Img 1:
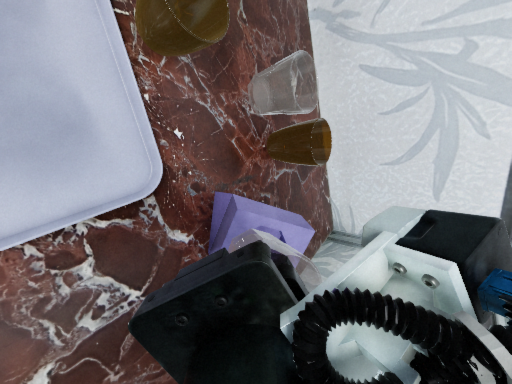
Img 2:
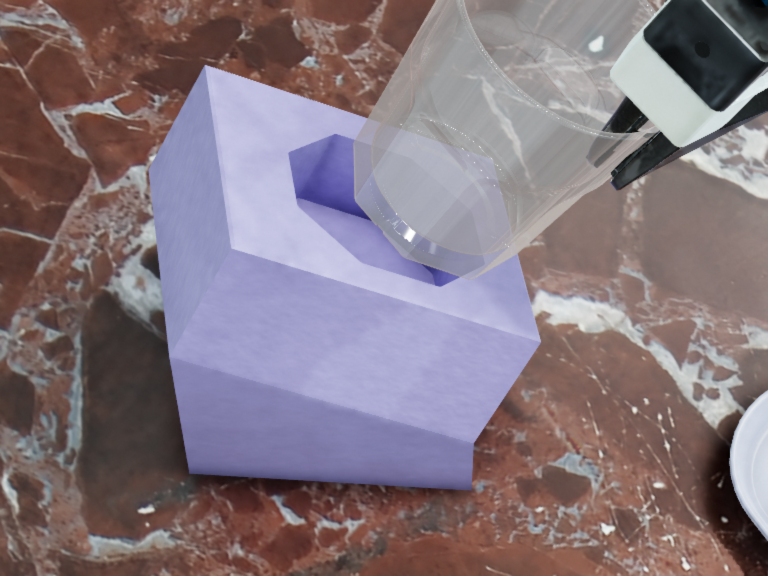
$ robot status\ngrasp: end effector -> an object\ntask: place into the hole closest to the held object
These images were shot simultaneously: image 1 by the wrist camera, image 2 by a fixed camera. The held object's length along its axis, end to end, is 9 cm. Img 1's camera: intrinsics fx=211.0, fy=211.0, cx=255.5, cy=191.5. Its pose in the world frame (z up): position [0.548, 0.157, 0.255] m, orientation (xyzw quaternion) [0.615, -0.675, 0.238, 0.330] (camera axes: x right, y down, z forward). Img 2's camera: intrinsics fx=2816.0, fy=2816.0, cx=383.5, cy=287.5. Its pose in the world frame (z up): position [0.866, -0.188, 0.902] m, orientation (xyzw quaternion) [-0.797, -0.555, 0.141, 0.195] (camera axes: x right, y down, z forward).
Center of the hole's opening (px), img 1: x=260, y=251
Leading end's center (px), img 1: x=251, y=253
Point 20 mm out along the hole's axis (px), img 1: x=264, y=261
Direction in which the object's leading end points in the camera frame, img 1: [-0.28, -0.15, 0.95]
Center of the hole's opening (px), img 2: x=386, y=208
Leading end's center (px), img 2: x=432, y=201
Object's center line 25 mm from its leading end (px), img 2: x=469, y=156
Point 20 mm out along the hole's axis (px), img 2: x=413, y=163
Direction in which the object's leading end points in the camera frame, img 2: [-0.47, 0.57, 0.67]
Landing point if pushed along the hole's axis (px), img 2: x=422, y=218
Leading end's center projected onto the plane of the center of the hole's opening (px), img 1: x=250, y=249
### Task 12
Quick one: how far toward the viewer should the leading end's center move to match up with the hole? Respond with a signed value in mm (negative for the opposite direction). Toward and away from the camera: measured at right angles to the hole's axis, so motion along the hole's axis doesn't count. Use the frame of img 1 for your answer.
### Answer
-8
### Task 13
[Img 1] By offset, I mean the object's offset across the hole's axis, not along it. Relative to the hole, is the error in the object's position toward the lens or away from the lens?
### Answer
Toward the lens
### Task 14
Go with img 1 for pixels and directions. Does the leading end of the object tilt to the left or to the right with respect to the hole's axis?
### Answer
Left
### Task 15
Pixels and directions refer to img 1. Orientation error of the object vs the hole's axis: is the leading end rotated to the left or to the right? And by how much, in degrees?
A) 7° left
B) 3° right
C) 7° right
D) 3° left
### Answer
A
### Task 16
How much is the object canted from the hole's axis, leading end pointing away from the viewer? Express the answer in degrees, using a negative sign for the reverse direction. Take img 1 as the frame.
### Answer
10
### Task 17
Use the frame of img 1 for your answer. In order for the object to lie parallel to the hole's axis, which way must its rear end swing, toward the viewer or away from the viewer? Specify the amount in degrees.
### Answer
10° away
